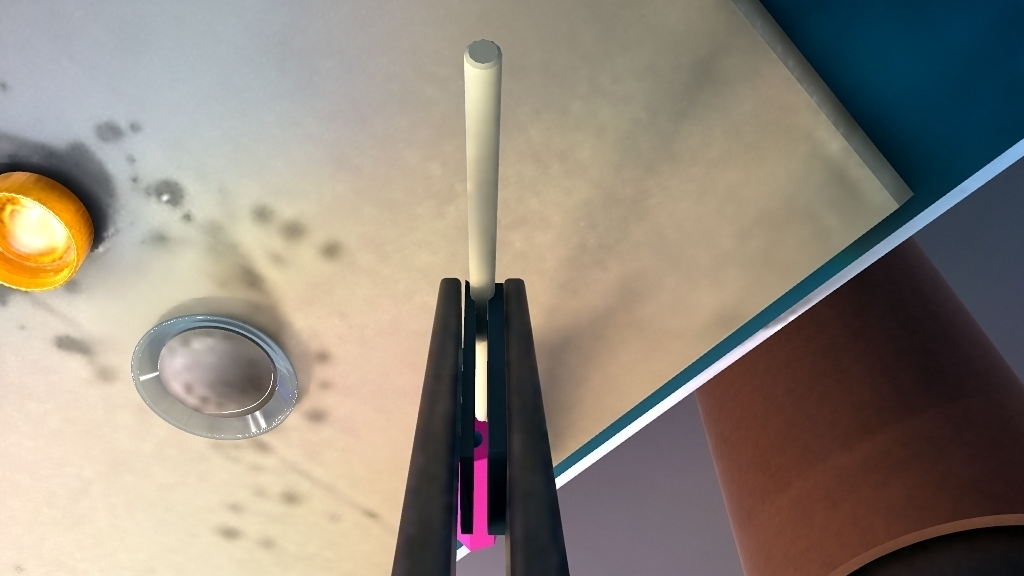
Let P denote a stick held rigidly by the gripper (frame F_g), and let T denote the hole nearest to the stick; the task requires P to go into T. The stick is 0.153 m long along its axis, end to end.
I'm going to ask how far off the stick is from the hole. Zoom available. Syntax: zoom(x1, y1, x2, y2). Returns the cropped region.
zoom(440, 330, 570, 460)
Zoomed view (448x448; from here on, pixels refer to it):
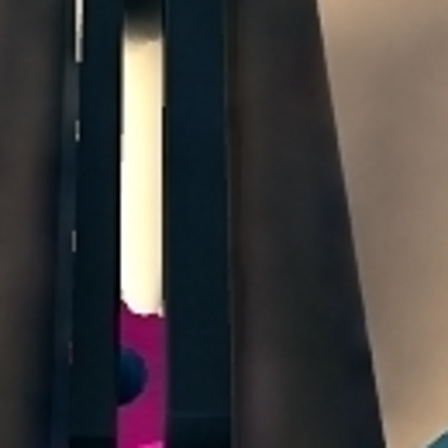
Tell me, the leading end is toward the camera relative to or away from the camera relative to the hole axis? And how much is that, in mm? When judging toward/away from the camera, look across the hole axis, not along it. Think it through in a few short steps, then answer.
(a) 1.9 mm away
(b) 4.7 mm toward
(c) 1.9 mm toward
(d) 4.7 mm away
Leading end at [144, 296], hole at [112, 376]
Gap along the axis ≈ 9.1 mm
Pushed straight in, it lands at [146, 353]
Its miss has a component of 20.8 px away from the camera
Scale that way ≈ 10.71 px/mm
Offset = 20.8 / 10.71 = 1.9 mm
Final answer: a
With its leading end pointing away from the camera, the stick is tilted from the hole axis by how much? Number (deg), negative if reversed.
+15
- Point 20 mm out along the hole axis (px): [105, 246]
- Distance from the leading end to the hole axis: 3.5 mm
